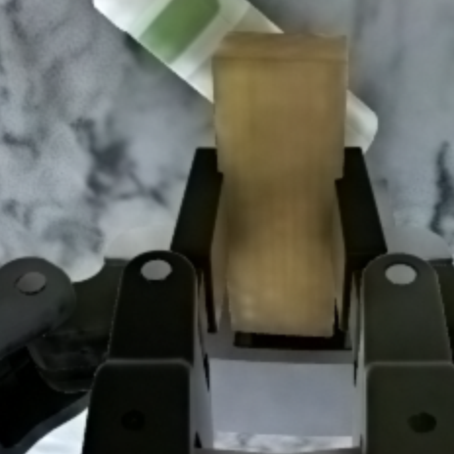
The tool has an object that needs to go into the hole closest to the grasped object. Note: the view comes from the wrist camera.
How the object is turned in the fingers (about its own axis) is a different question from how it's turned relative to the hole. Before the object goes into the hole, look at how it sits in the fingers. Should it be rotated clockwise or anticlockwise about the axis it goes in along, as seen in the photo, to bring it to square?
It should be rotated anticlockwise.
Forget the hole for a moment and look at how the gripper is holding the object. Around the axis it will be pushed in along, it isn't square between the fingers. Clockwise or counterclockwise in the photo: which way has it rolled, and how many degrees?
clockwise, 5.1 degrees
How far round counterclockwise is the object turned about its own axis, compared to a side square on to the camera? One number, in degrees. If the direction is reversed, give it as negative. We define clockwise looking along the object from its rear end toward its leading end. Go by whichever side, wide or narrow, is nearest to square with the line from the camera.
-5.4
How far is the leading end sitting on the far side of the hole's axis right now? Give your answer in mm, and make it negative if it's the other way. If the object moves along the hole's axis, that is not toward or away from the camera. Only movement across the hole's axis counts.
0
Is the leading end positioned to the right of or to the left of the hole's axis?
left
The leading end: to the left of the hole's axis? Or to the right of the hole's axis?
left
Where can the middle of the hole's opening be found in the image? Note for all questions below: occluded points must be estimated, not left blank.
(296, 322)
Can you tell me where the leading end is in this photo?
(284, 314)
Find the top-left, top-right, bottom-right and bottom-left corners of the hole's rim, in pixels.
(246, 297), (348, 300), (350, 348), (239, 344)
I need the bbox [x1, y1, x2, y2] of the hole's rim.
[239, 297, 350, 348]
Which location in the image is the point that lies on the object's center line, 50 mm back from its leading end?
(282, 153)
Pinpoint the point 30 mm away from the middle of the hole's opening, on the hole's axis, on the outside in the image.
(295, 237)
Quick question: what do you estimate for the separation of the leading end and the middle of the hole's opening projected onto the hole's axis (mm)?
3 mm
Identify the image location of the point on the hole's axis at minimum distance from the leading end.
(296, 314)
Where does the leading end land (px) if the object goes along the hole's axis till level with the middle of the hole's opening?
(284, 322)
